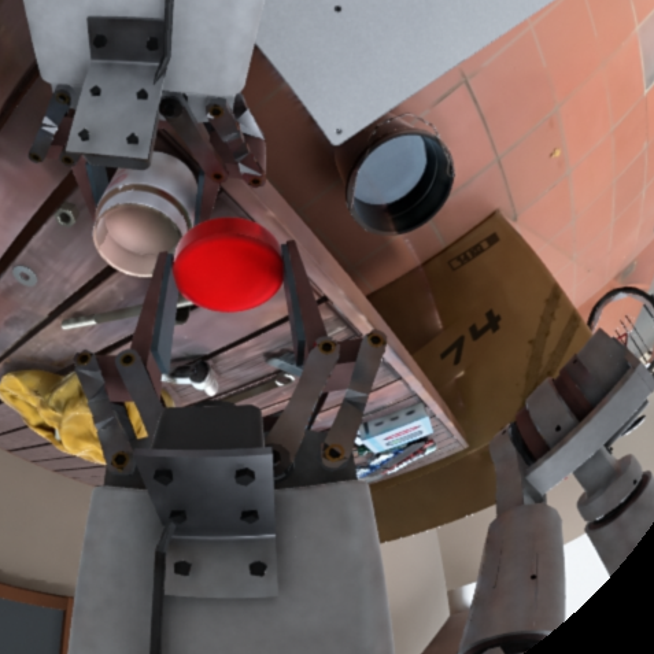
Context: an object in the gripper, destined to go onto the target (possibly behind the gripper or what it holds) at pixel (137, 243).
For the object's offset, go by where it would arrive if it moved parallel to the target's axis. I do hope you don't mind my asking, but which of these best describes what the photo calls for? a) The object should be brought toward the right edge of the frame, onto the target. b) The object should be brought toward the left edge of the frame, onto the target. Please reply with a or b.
b

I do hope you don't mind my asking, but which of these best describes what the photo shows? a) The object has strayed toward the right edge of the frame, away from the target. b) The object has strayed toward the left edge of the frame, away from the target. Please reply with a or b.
a
